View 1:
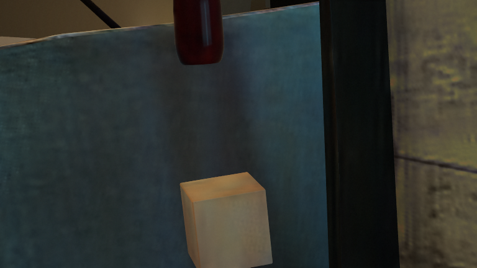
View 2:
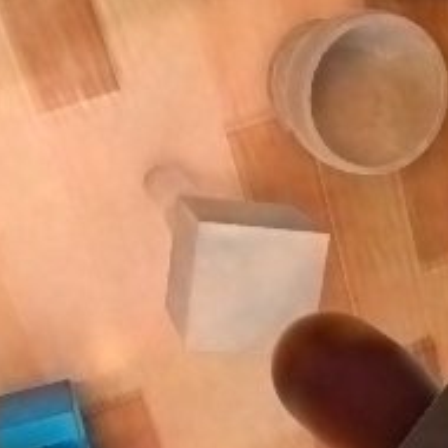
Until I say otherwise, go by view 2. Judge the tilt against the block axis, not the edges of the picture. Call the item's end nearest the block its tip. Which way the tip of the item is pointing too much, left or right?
It points too much to the left.
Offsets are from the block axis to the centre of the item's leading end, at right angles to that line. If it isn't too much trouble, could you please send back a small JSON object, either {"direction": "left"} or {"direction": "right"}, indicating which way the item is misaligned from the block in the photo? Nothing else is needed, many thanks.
{"direction": "left"}
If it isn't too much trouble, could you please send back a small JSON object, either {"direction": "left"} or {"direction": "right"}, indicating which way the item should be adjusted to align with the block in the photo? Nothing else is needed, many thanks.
{"direction": "right"}
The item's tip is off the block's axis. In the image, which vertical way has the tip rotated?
Down
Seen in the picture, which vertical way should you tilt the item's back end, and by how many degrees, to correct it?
Down, 3°
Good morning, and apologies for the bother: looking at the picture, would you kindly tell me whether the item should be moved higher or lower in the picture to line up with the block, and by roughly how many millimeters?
Lower, by 3.2 mm
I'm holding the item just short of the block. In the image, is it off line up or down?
up
